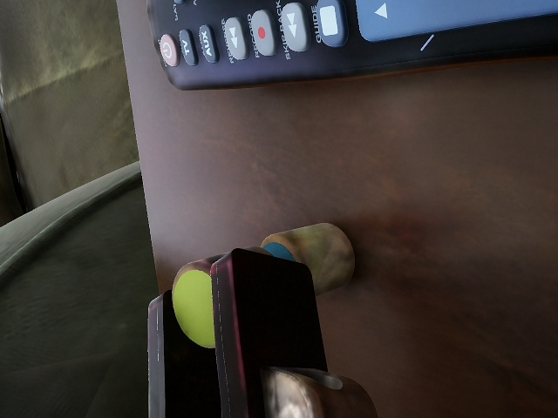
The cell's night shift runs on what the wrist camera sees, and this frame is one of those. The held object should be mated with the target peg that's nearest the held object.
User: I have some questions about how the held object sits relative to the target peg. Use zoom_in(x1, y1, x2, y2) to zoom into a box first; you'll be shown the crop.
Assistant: zoom_in(140, 180, 350, 390)
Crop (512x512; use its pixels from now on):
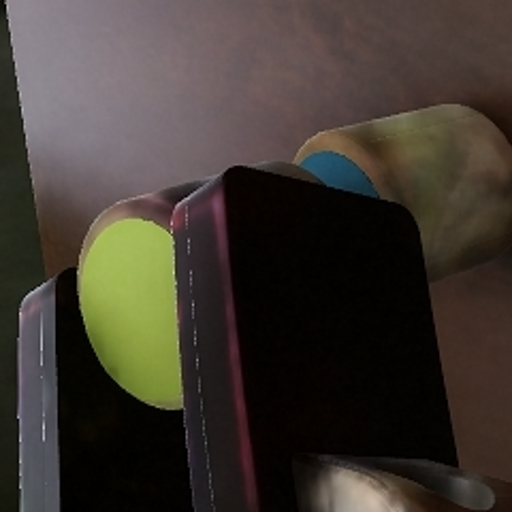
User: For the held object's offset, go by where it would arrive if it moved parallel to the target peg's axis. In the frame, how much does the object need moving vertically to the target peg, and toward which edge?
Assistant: 1.7 mm, toward the top edge
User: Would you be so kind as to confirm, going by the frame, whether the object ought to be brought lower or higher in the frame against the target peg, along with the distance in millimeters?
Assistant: Higher, 1.7 mm
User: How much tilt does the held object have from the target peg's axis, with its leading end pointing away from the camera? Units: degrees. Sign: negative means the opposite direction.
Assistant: 9.6
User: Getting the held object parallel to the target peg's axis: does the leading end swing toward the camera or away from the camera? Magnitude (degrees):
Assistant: 9.6° toward
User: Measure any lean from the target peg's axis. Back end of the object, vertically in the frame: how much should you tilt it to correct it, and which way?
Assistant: 2.4°, up
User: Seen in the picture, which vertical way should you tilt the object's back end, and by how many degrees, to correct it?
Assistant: Up, 2.4°
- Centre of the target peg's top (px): [337, 220]
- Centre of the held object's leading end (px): [290, 252]
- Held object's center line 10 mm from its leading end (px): [219, 278]
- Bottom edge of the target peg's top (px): [363, 308]
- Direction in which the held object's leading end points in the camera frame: [0.62, -0.13, 0.77]
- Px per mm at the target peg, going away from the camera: 6.3
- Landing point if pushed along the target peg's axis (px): [341, 236]
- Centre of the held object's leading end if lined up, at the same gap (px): [287, 234]
